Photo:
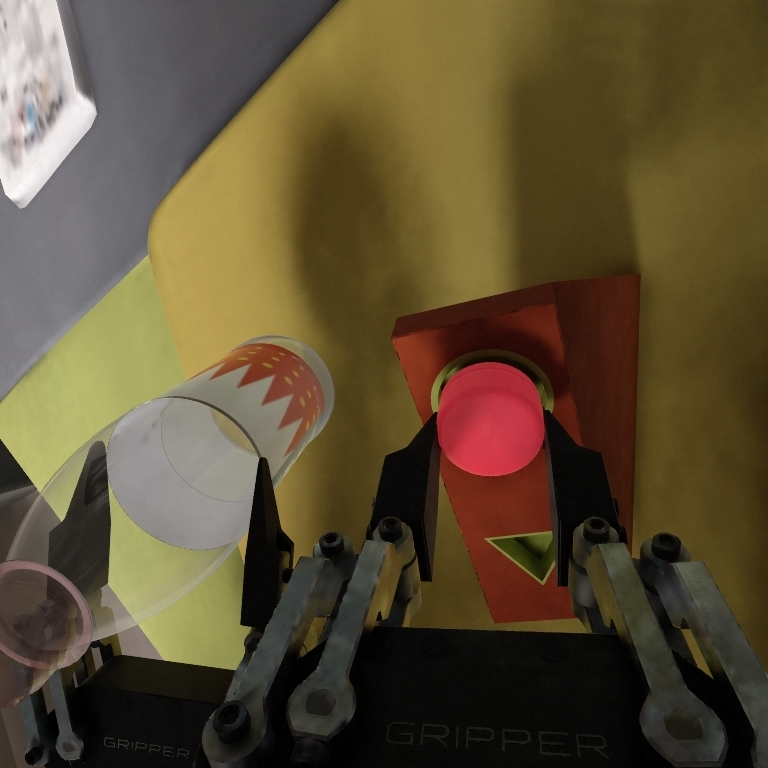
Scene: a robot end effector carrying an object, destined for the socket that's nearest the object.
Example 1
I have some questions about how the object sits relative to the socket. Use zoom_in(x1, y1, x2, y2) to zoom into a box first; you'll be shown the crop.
zoom_in(390, 280, 580, 470)
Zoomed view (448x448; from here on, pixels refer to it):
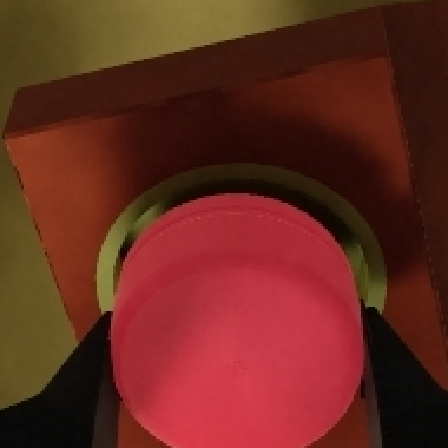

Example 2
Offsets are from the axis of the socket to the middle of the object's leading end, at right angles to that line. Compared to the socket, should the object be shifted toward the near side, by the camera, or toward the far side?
Toward the far side, 2 mm.

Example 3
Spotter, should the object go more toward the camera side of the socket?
No

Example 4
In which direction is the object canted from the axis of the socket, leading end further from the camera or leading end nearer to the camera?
further
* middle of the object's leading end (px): (235, 296)
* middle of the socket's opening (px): (238, 287)
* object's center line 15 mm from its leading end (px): (234, 356)
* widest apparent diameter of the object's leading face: 237 px
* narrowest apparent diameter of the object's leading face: 200 px
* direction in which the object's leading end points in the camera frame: [0.16, -0.48, 0.86]
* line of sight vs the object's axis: 31°
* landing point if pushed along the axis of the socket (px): (235, 274)
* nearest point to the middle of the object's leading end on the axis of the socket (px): (238, 309)
